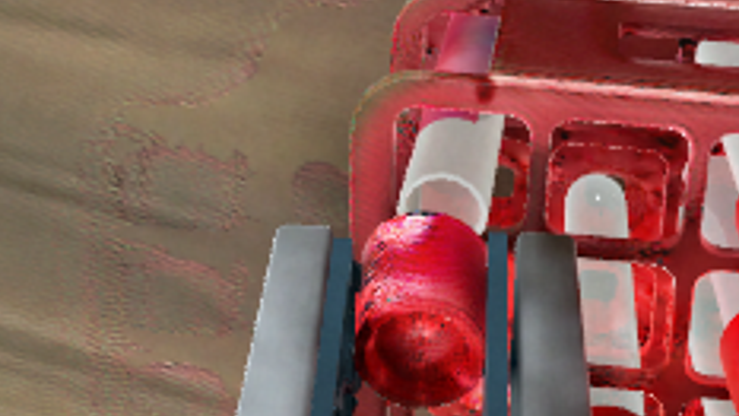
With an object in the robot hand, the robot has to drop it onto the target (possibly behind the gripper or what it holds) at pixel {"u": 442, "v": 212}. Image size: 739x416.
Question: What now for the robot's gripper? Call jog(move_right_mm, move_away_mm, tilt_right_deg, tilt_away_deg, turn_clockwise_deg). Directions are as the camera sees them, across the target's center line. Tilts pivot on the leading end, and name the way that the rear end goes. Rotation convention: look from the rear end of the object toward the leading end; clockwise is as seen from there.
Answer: jog(0.4, 4.3, -6, 0, 0)
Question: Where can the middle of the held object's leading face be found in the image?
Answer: [426, 264]
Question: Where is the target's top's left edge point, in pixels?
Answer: [397, 201]
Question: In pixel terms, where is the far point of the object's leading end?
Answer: [413, 317]
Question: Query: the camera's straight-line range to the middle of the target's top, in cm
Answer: 18.7 cm
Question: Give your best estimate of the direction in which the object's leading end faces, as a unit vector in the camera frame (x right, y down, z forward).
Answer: [0.04, -0.40, 0.92]
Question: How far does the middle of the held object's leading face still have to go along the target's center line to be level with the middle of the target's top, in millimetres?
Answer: 18 mm
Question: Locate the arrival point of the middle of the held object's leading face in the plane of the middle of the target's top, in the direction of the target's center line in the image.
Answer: [446, 182]
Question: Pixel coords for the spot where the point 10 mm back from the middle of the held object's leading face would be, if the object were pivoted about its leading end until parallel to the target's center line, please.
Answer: [413, 317]
